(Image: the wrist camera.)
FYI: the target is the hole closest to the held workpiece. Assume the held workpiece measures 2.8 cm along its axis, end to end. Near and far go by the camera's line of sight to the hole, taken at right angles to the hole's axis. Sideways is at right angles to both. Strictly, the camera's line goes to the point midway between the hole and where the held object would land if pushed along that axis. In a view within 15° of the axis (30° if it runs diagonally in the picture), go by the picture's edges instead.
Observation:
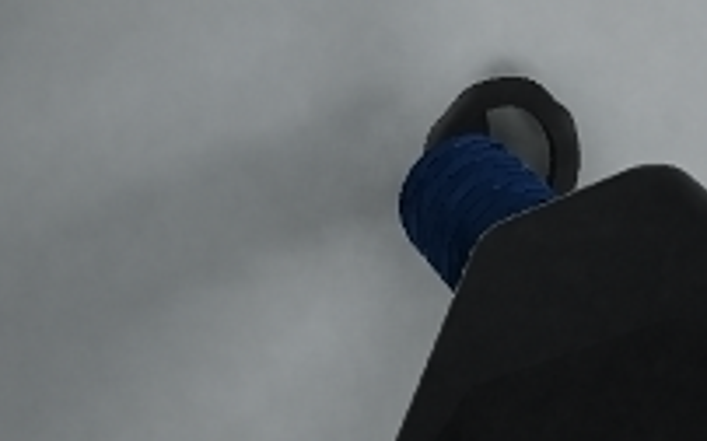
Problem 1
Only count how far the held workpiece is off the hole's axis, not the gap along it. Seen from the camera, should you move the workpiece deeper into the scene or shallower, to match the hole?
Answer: Deeper
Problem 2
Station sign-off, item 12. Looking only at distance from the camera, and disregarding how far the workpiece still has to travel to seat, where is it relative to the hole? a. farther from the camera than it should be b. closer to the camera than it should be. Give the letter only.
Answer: b
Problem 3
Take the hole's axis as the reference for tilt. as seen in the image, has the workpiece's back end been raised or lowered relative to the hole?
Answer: it's been lowered.
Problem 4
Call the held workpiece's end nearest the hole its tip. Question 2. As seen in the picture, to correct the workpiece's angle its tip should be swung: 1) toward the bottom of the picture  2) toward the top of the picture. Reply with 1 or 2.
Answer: 1
